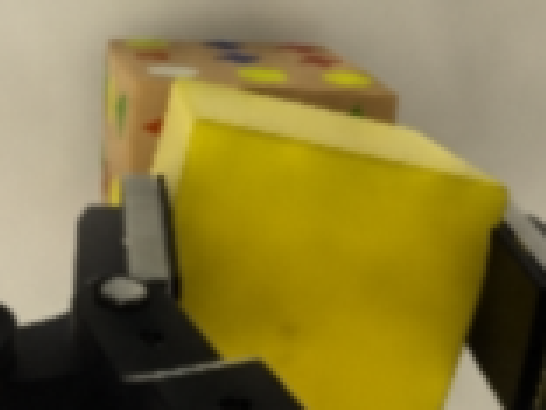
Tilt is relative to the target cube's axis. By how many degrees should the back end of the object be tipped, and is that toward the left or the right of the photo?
4°, toward the right.

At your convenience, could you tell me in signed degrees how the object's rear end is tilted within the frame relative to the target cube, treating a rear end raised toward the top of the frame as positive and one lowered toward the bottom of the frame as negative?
+3°

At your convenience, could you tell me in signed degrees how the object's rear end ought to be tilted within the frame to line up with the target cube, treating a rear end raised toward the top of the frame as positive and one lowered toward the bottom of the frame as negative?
-3°

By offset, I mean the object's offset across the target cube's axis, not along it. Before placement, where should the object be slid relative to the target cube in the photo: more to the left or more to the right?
It should be slid more to the left.

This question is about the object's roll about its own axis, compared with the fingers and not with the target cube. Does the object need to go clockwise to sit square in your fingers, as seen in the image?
No

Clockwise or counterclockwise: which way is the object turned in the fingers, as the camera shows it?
clockwise

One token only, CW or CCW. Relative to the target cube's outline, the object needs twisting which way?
CCW

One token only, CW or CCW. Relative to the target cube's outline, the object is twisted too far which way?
CW

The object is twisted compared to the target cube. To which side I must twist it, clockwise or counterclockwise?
Counterclockwise
